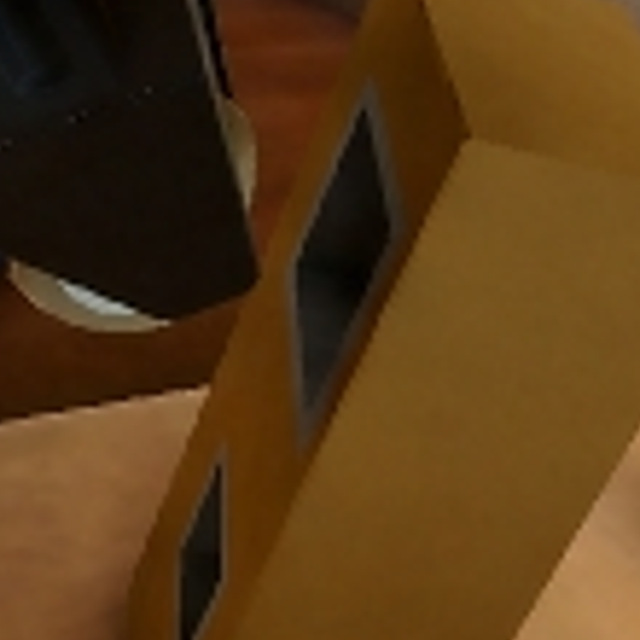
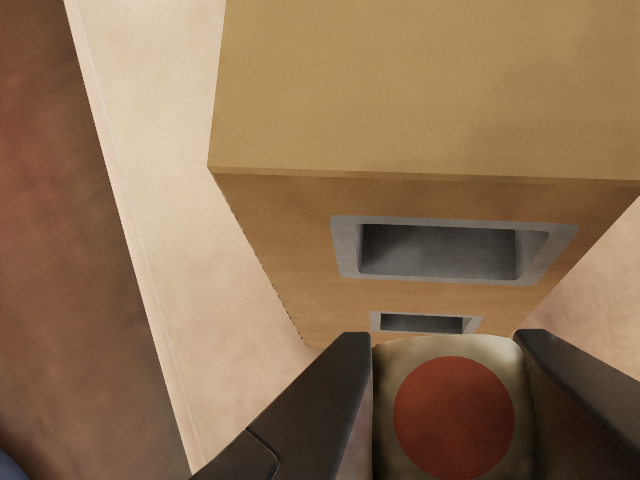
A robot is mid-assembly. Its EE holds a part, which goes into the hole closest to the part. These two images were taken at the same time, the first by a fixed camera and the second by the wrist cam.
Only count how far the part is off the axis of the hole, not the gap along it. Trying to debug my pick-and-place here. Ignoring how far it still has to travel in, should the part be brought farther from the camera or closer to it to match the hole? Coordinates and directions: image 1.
Farther
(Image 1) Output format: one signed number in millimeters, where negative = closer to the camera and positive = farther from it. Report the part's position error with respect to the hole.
-1.2
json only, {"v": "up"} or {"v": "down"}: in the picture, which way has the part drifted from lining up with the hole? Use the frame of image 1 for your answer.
{"v": "up"}
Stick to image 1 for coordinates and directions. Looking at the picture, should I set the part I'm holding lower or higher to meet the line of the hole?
lower
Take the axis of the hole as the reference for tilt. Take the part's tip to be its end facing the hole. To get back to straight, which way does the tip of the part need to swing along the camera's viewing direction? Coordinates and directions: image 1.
Toward the camera
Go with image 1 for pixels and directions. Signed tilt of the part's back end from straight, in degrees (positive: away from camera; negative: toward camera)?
-4.0°
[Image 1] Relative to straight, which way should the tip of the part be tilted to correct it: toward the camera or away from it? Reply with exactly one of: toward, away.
toward
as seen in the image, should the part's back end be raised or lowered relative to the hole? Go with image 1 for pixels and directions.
it should be raised.
